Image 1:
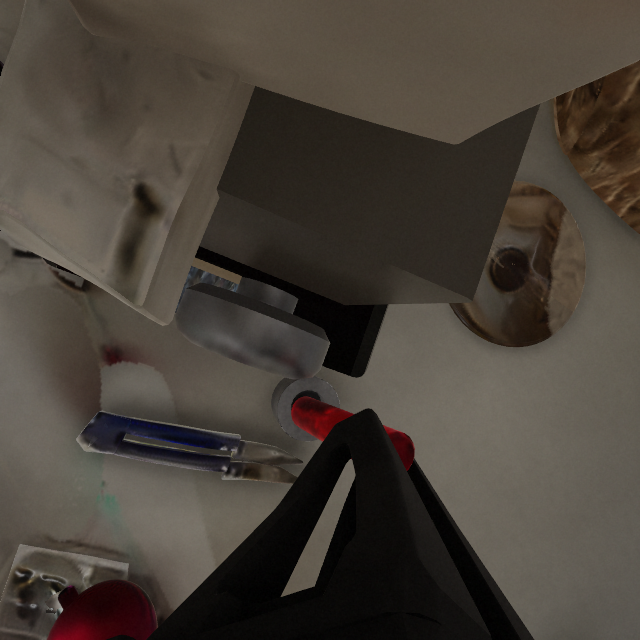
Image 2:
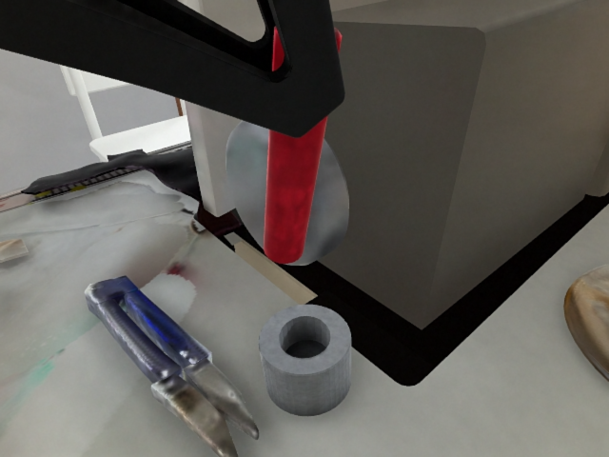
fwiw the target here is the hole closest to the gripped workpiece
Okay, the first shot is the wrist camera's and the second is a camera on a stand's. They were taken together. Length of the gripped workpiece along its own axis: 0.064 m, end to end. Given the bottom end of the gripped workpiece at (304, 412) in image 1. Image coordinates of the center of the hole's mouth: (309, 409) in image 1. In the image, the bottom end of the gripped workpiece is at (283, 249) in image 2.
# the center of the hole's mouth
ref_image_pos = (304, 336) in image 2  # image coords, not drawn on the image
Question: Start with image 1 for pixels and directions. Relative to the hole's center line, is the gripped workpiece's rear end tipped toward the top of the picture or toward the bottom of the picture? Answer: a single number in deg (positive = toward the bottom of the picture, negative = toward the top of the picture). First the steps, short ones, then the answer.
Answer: Leading end at (304, 412)
20 mm back along its center line: (325, 421)
If it were straight, that would be at (315, 423)
The difference has a component of 0.8 px toward the top of the picture
At about 2.74 px/mm, that's 0.8 / 2.74 = 0.3 mm
Its rear end leans asin(0.3 / 20) = 1° that way, so its leading end points toward the bottom of the picture
So: -1
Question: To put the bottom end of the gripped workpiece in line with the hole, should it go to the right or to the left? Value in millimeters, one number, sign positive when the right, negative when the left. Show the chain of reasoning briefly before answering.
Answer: Leading end at (304, 412), hole at (309, 409)
Gap along the axis ≈ 29.9 mm
Pushed straight in, it lands at (292, 400)
Its miss has a component of 16.7 px to the left
Scale that way ≈ 2.09 px/mm
Offset = 16.7 / 2.09 = 8.0 mm
So: 8.0
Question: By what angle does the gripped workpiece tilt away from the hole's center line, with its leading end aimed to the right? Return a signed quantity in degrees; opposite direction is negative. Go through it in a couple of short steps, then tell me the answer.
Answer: Leading end at (304, 412)
20 mm back along its center line: (325, 421)
If it were straight, that would be at (315, 423)
The difference has a component of 10.0 px to the right
At about 2.67 px/mm, that's 10.0 / 2.67 = 3.7 mm
Its rear end leans asin(3.7 / 20) = 11° that way, so its leading end points to the left
So: -11
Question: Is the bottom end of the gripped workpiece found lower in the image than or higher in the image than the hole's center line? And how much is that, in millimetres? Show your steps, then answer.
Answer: Leading end at (304, 412), hole at (309, 409)
Gap along the axis ≈ 29.9 mm
Pushed straight in, it lands at (292, 400)
Its miss has a component of 9.9 px toward the top of the picture
Scale that way ≈ 2.12 px/mm
Offset = 9.9 / 2.12 = 4.7 mm
So: higher, 4.7 mm
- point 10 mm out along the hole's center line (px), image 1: (313, 413)
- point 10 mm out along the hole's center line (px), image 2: (302, 313)
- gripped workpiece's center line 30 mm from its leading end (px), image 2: (291, 162)
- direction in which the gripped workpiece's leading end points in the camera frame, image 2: [-0.11, 0.79, 0.60]
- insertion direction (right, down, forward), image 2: [0.06, 0.84, 0.54]
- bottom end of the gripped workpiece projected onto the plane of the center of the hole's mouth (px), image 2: (291, 319)
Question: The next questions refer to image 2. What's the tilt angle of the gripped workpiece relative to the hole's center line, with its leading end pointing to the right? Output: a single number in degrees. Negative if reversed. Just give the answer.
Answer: -9
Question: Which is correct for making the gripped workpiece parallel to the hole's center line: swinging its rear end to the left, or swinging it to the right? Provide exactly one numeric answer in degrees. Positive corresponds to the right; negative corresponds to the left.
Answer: -9
